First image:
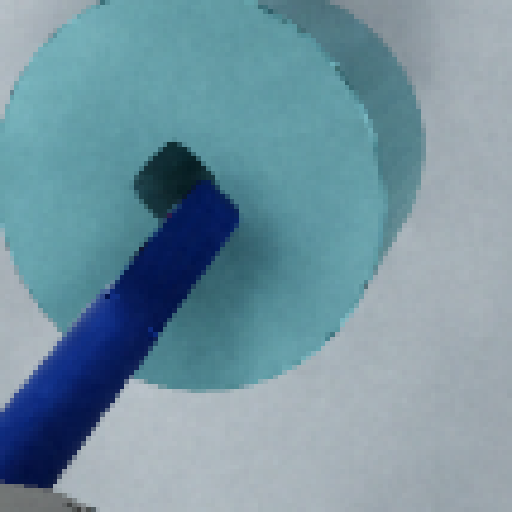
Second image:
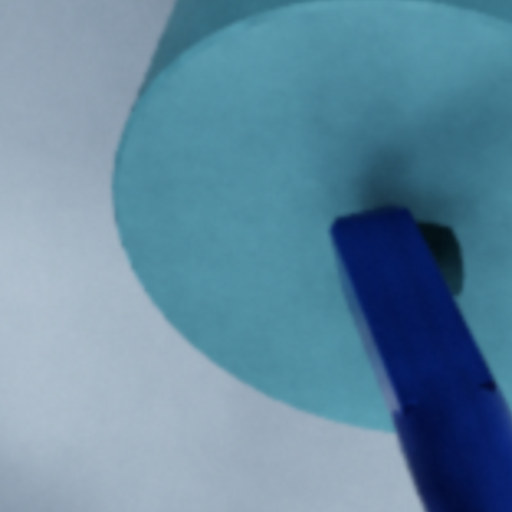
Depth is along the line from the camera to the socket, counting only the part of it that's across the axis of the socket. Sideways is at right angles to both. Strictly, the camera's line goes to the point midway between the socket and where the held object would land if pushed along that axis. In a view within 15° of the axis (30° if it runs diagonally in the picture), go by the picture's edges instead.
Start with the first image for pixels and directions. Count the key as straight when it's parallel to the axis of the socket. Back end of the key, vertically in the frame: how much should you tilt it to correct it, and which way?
12.8°, up

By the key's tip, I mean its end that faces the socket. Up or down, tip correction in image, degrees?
Down 12.8°

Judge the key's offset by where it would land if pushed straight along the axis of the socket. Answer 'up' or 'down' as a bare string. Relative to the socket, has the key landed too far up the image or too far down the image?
down

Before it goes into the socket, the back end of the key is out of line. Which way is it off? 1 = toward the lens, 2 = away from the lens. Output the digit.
2

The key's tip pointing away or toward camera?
toward

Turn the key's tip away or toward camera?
away

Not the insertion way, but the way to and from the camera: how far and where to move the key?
4 mm farther from the camera

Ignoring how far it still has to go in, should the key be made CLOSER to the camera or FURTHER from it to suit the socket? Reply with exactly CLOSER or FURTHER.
FURTHER
